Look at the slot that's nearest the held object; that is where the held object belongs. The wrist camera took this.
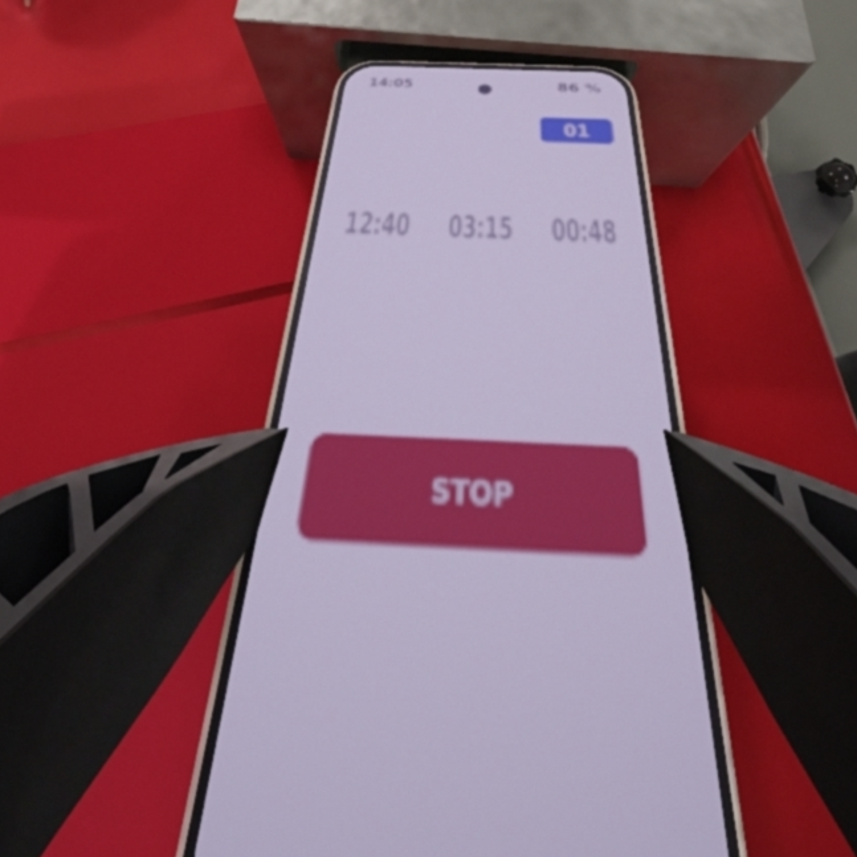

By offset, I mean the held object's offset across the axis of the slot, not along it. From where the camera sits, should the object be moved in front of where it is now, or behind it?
behind
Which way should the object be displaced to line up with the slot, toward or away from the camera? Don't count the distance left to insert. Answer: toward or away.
away
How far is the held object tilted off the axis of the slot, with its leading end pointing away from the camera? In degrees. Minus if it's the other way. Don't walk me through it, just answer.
9
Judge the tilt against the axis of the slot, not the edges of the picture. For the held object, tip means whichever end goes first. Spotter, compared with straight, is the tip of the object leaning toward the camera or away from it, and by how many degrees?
Away from the camera, 9°
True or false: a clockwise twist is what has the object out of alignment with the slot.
False
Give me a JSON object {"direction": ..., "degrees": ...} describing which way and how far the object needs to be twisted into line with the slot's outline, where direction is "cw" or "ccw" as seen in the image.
{"direction": "cw", "degrees": 4}
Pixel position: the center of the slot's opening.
[485, 67]
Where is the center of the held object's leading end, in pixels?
[485, 74]
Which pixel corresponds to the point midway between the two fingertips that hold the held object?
[473, 457]
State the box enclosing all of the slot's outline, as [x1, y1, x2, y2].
[332, 39, 641, 94]
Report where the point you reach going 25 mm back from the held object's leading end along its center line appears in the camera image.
[482, 144]
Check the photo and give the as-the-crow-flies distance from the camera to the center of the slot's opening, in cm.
18.3 cm
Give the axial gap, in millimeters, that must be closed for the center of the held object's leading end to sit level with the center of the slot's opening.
4.7 mm
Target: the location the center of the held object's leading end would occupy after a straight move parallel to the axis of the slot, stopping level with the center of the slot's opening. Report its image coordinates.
[485, 60]
